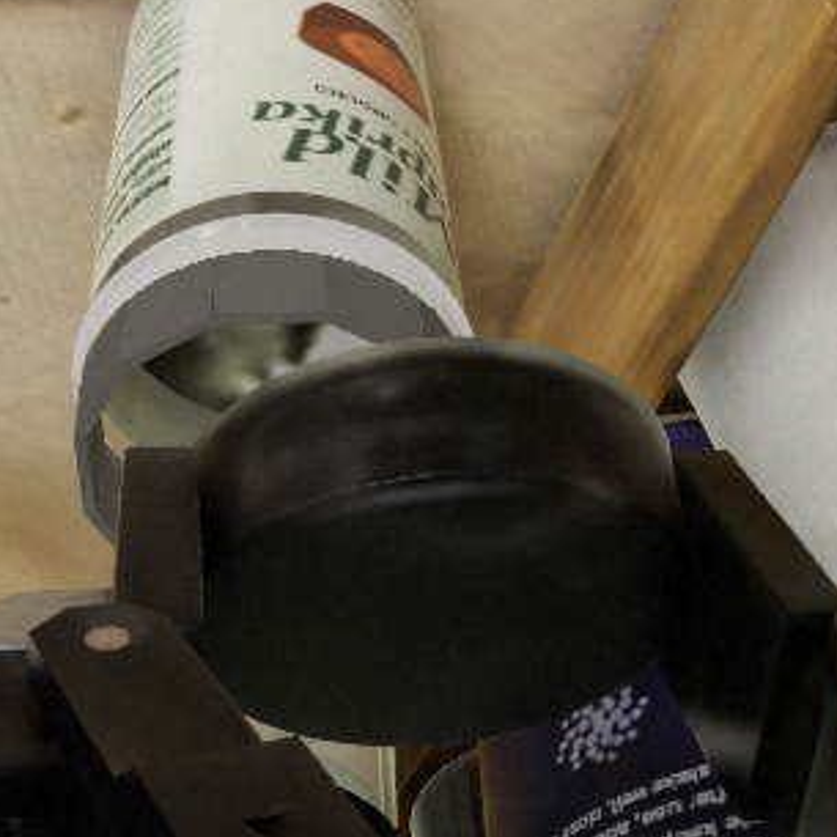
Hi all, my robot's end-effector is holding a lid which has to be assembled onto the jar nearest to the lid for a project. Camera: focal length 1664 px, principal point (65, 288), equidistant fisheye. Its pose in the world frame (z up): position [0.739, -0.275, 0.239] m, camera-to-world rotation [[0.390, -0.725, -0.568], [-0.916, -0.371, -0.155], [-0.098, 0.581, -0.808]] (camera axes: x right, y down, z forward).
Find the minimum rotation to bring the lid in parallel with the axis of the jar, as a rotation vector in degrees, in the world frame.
[-7, 9, 0]
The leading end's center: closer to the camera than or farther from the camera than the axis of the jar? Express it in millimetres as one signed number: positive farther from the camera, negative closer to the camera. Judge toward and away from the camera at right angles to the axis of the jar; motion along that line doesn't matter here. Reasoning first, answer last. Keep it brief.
Leading end at (424, 499), jar at (275, 472)
Gap along the axis ≈ 12.5 mm
Pushed straight on, it lands at (416, 420)
Its miss has a component of 44.5 px closer to the camera
Scale that way ≈ 6.88 px/mm
Offset = 44.5 / 6.88 = 6.5 mm
So: -6.5
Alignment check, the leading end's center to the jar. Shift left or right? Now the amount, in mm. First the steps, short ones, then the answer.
Leading end at (424, 499), jar at (275, 472)
Gap along the axis ≈ 12.5 mm
Pushed straight on, it lands at (416, 420)
Its miss has a component of 143.5 px right
Scale that way ≈ 9.1 px/mm
Offset = 143.5 / 9.1 = 15.8 mm
So: Left, 15.8 mm
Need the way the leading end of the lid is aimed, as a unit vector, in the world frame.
[0.16, 0.13, -0.98]
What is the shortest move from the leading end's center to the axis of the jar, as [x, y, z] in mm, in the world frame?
[-13.7, 10.1, 0.0]
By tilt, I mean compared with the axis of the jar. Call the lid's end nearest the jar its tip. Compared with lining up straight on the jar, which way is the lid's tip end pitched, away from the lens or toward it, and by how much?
Toward the lens, 12°
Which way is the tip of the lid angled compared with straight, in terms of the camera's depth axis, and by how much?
Toward the camera, 12°
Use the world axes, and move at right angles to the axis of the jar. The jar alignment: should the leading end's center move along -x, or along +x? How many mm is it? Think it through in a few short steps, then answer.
Move right ≈ -15.8 mm, along [0.52, -0.85, 0.00]
Move farther from the camera ≈ 6.5 mm, along [-0.85, -0.52, 0.00]
x: -15.8 × 0.52 + 6.5 × -0.85 = -13.7 mm
So: -x, 13.7 mm
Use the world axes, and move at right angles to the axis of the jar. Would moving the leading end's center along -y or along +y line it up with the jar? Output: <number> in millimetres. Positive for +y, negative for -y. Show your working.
Move right ≈ -15.8 mm, along [0.52, -0.85, 0.00]
Move farther from the camera ≈ 6.5 mm, along [-0.85, -0.52, 0.00]
y: -15.8 × -0.85 + 6.5 × -0.52 = 10.0 mm
So: 10.0
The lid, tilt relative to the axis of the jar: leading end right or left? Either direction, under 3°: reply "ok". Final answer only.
ok
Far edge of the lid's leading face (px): (420, 628)
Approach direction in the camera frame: [0.10, -0.58, 0.81]
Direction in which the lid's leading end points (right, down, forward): [0.04, -0.73, 0.68]
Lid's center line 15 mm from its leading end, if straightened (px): (434, 605)
